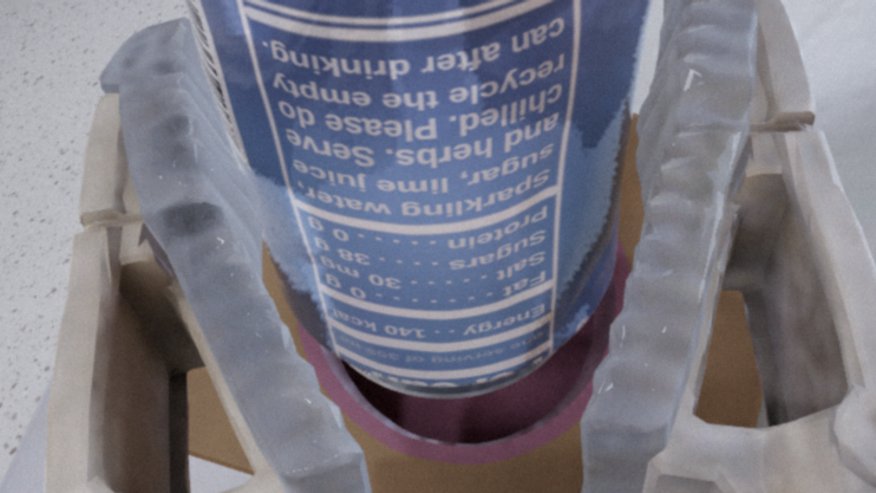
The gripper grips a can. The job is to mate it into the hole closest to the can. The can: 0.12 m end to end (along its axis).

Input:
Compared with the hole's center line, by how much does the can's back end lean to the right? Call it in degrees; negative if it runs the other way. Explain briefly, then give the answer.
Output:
Leading end at (447, 281)
50 mm back along its center line: (432, 106)
If it were straight, that would be at (443, 235)
The difference has a component of 11.6 px to the left
At about 6.3 px/mm, that's 11.6 / 6.3 = 1.8 mm
Its back end leans asin(1.8 / 50) = 2° that way, so its leading end points to the right
Final answer: -2
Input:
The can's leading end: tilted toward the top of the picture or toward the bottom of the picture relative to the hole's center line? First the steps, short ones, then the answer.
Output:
Leading end at (447, 281)
50 mm back along its center line: (432, 106)
If it were straight, that would be at (443, 235)
The difference has a component of 137.0 px toward the top of the picture
At about 6.13 px/mm, that's 137.0 / 6.13 = 22.3 mm
Its back end leans asin(22.3 / 50) = 26° that way, so its leading end points toward the bottom of the picture
Final answer: down
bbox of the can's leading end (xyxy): [315, 180, 582, 399]
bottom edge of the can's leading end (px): (444, 400)
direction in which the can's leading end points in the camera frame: [0.07, 0.59, 0.80]
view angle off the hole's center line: 7°
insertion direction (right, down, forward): [0.04, 0.17, 0.99]
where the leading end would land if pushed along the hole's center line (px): (449, 294)
